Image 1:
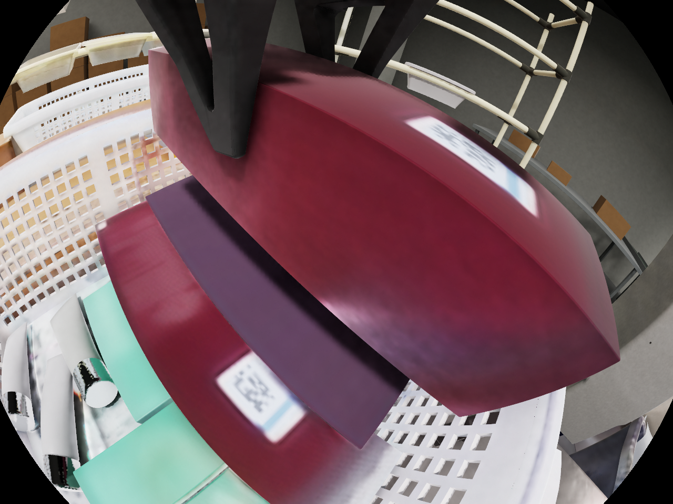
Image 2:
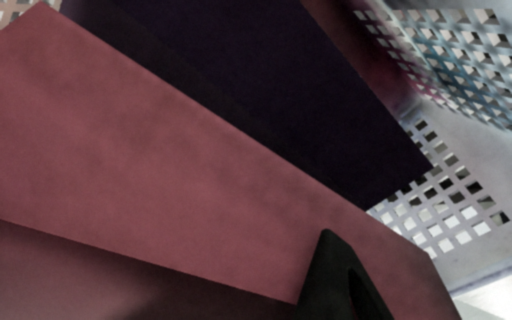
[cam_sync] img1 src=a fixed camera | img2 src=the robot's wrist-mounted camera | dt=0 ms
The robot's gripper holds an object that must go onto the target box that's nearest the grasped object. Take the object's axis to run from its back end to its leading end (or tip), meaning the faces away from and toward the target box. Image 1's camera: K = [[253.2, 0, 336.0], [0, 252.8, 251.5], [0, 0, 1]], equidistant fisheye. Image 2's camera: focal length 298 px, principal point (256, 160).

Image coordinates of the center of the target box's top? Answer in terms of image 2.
(236, 155)

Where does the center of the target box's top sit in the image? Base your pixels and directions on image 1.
(242, 262)

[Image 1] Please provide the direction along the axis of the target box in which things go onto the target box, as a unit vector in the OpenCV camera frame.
[-0.24, 0.69, 0.68]

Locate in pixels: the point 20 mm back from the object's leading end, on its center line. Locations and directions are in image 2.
(283, 250)

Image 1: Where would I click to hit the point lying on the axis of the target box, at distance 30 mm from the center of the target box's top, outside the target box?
(241, 220)

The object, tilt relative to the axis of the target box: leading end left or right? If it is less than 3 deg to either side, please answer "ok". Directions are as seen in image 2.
ok

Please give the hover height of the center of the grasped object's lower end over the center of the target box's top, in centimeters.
4.78

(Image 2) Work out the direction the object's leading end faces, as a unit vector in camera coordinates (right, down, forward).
[-0.07, -0.71, 0.70]

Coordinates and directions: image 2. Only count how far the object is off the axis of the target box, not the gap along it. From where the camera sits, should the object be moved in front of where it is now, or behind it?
behind

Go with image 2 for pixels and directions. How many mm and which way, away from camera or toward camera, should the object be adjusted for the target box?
1.3 mm away from the camera.

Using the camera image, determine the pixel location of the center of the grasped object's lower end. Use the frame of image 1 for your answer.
(285, 192)

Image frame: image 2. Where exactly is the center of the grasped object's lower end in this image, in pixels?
(278, 211)

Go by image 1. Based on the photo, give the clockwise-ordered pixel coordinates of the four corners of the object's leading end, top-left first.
(151, 128), (221, 107), (498, 311), (458, 417)

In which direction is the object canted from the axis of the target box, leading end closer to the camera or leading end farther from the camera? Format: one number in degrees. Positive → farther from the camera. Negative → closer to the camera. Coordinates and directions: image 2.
-6

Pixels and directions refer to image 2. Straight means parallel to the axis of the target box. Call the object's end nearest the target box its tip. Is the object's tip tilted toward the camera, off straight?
Yes.

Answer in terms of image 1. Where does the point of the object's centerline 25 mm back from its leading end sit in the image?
(294, 143)

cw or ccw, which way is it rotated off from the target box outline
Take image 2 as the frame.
ccw

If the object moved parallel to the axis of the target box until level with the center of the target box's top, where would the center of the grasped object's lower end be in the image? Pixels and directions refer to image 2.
(268, 150)

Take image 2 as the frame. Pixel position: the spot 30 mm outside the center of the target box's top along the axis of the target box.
(236, 190)

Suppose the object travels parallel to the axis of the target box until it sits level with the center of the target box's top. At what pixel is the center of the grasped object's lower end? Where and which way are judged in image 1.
(276, 263)

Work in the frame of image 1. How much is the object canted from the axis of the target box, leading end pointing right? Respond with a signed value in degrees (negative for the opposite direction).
0
